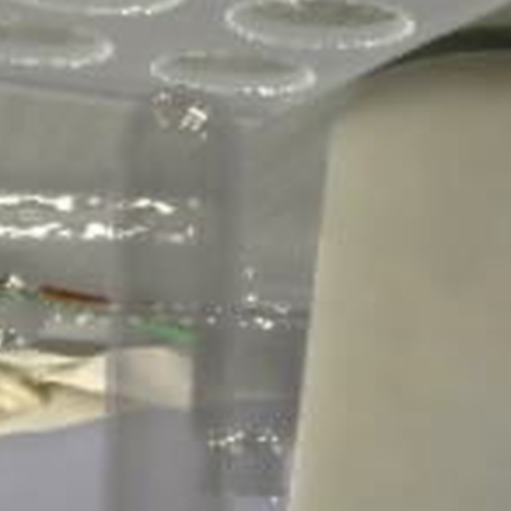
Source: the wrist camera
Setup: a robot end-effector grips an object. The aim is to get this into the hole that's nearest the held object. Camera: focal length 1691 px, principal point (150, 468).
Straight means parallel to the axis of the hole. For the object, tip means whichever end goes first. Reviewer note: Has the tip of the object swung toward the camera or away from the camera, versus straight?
The tip has swung 5° away from the camera.
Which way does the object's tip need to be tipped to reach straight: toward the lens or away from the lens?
Toward the lens, by 5°.
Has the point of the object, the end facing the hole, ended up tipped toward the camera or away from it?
Away from it
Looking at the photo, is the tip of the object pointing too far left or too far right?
It's pointing too far left.
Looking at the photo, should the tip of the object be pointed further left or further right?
It should be pointed further right.
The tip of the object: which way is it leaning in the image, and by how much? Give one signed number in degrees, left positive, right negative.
2°
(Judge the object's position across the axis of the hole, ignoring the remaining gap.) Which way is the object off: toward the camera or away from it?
Away from the camera, 2 mm.
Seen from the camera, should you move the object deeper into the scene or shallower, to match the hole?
Shallower
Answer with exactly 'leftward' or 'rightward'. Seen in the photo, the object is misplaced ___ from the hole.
leftward
